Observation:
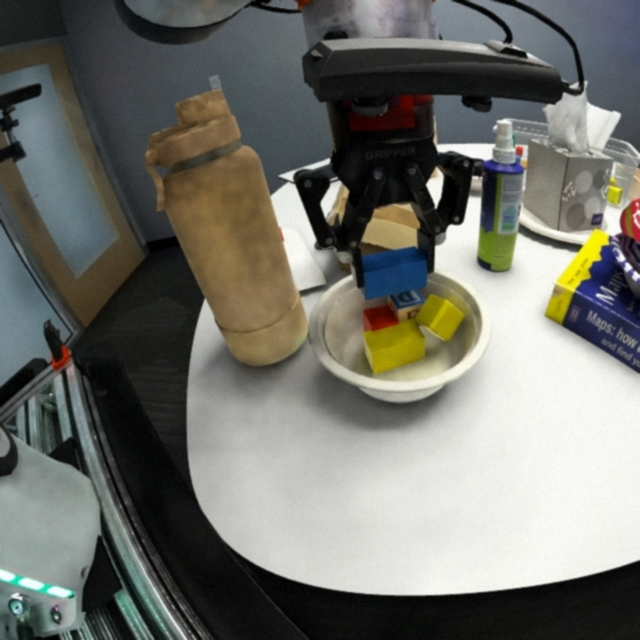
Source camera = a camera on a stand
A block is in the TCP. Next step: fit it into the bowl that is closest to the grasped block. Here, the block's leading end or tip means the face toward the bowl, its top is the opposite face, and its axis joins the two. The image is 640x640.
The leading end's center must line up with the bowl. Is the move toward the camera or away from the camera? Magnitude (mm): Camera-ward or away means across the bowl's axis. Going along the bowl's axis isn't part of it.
Toward, 37 mm

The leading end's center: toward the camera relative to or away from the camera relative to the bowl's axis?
Away

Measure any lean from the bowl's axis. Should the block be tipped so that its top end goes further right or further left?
left

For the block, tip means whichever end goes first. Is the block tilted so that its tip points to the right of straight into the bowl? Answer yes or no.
no

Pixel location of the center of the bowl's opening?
x=399, y=314

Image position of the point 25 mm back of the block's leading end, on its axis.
x=391, y=262

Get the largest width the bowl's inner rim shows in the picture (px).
164 px

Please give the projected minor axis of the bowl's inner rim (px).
112 px

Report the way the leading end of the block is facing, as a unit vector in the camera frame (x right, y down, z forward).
[0.14, 0.75, 0.64]

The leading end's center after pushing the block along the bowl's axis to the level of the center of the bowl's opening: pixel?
x=391, y=288

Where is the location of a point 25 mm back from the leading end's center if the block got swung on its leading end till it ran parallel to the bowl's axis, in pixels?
x=389, y=262
